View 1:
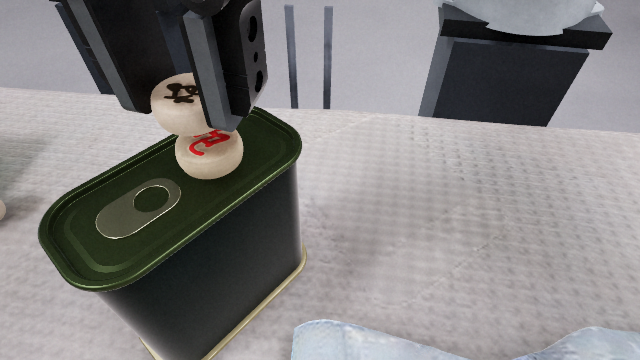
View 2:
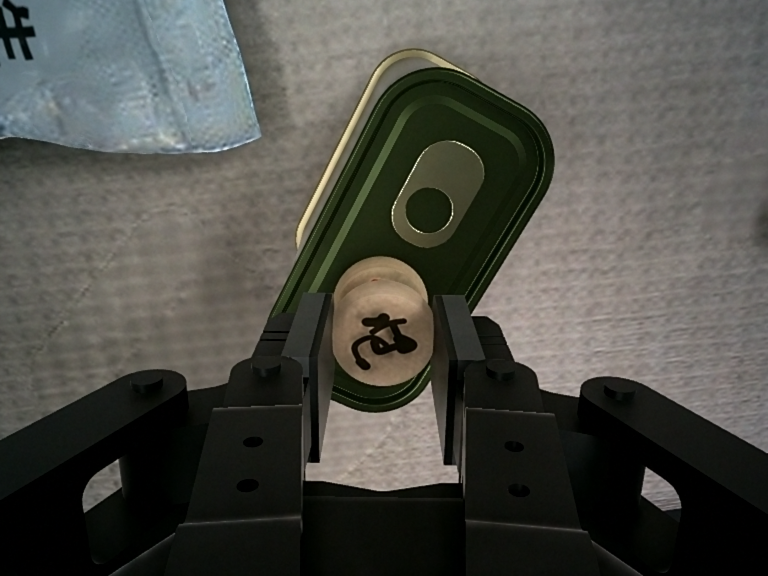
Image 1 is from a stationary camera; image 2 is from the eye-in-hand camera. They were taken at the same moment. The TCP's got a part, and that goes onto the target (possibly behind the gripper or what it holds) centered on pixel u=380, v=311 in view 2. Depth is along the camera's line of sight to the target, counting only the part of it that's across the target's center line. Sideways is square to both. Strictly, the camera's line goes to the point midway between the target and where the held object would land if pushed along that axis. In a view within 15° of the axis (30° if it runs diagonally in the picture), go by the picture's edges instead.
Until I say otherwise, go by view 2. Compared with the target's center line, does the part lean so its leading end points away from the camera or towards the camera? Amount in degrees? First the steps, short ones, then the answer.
If it were straight, the part would be seen about 25° from end-on
It's seen about 26° from end-on
Its tail end leans 26 - 25 = 1° away from the camera, so its leading end points towards the camera
=> 1° towards

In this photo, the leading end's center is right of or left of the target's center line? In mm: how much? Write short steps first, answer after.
Leading end at (383, 323), target at (380, 311)
Gap along the axis ≈ 12.3 mm
Pushed straight on, it lands at (381, 303)
Its miss has a component of 1.4 px right
Scale that way ≈ 3.91 px/mm
Offset = 1.4 / 3.91 = 0.4 mm
=> 0.4 mm right

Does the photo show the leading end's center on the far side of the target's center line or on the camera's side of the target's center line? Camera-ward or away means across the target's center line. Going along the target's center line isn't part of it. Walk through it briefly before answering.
View 2: leading end at (383, 323), target at (380, 311)
View 1: leading end at (195, 115), target at (206, 139)
Let g be the gap along the axis, d the offset away from view 2's camera, and s the offset to the right in view 2
s ≈ 0.4 mm
In view 2 it looks 3.0 mm out along the axis: 0.4 g + 0.92 d = 3.0
In view 1 it looks 8.6 mm out along the axis: 0.78 g + 0.52 d + 0.35 s = 8.6
Solving: g = 12.2 mm, d = -2.0 mm
=> camera's side
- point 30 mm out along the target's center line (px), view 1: (184, 65)
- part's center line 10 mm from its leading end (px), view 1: (188, 90)
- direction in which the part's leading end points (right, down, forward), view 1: [-0.03, 0.68, 0.73]
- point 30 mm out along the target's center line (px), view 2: (383, 366)
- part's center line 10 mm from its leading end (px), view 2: (383, 343)
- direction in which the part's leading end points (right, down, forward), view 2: [0.00, -0.39, 0.92]
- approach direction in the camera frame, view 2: [-0.03, -0.37, 0.93]
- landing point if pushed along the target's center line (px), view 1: (203, 142)
